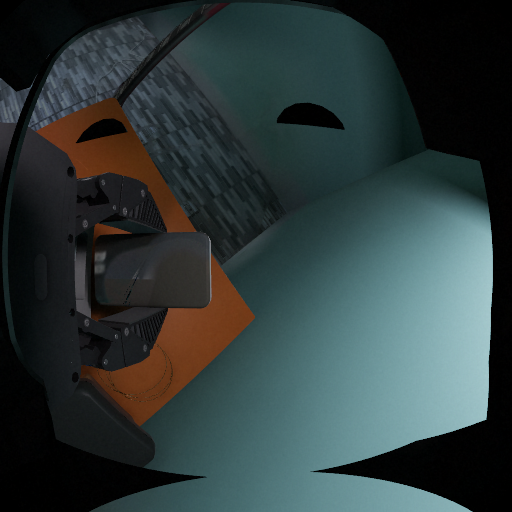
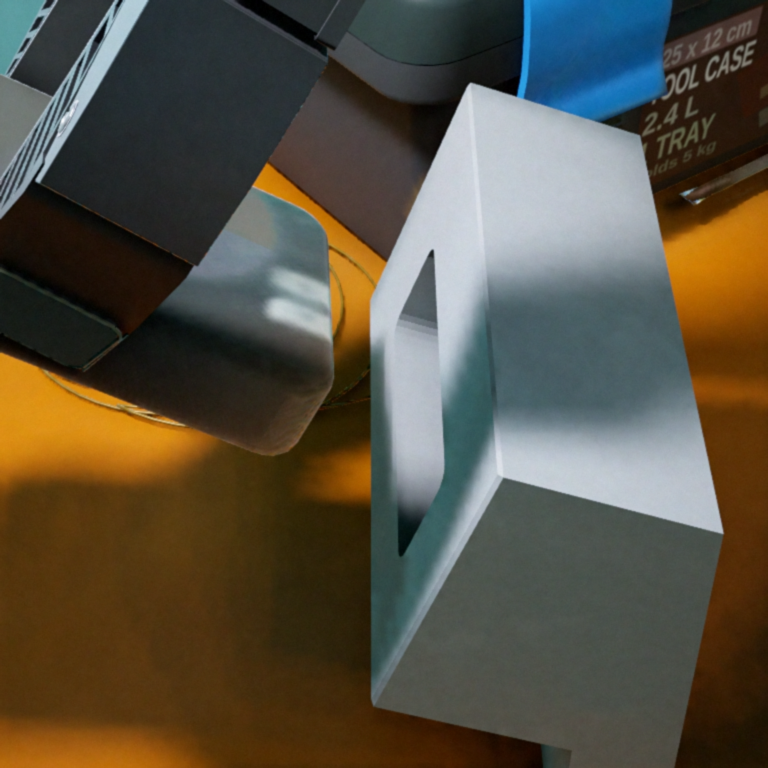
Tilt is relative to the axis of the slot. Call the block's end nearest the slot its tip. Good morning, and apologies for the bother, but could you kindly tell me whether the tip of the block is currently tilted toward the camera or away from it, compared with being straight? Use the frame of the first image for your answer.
Away
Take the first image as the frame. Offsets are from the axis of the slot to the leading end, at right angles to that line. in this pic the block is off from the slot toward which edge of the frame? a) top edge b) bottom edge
b
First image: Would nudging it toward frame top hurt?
No
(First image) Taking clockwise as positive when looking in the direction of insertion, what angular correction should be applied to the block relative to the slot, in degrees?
7.3°
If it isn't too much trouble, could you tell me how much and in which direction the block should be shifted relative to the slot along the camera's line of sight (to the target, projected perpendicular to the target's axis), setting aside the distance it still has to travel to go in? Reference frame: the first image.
3.3 mm away from the camera
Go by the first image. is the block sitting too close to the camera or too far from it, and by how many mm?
too close to the camera, 3.3 mm
